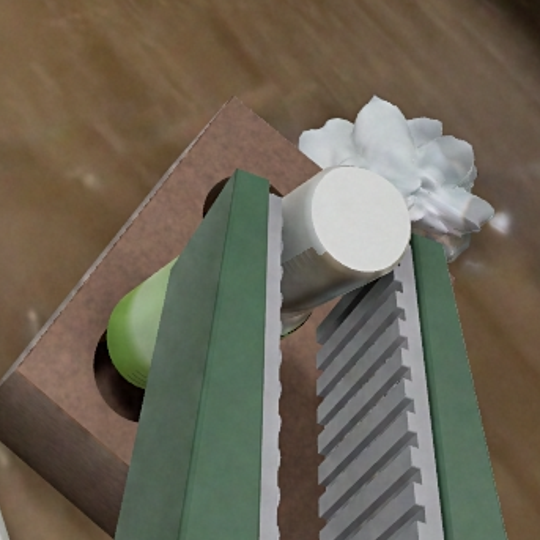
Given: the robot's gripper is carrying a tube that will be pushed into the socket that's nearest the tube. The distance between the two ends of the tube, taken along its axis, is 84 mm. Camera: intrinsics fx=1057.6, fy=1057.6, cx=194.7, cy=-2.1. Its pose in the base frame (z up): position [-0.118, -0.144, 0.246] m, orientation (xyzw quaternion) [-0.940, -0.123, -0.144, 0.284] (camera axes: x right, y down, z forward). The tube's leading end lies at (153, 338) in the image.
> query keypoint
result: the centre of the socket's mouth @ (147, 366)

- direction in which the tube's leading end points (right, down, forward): [-0.33, 0.44, 0.83]
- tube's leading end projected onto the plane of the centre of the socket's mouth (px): (147, 343)
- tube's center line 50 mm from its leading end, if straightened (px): (253, 260)
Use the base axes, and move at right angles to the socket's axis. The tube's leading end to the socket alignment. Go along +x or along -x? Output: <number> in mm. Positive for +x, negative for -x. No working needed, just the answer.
+0.7
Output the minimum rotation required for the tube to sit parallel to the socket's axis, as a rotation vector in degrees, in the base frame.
[-4, 0, 0]
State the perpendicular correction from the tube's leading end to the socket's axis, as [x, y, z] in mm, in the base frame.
[0.7, -4.3, 0.0]
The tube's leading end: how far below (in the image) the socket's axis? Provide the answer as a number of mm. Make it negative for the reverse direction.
-4.3
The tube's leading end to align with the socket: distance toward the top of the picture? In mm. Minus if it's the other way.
-4.3
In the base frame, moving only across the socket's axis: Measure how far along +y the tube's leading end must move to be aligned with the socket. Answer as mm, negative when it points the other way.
-4.3
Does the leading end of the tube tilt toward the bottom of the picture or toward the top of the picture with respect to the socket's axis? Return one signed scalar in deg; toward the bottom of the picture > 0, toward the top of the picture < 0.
-4
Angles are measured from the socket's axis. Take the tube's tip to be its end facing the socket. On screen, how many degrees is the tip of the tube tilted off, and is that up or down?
4°, up
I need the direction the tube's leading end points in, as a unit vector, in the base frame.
[0.00, 0.07, -1.00]
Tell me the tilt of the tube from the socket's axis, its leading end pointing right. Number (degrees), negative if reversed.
+1
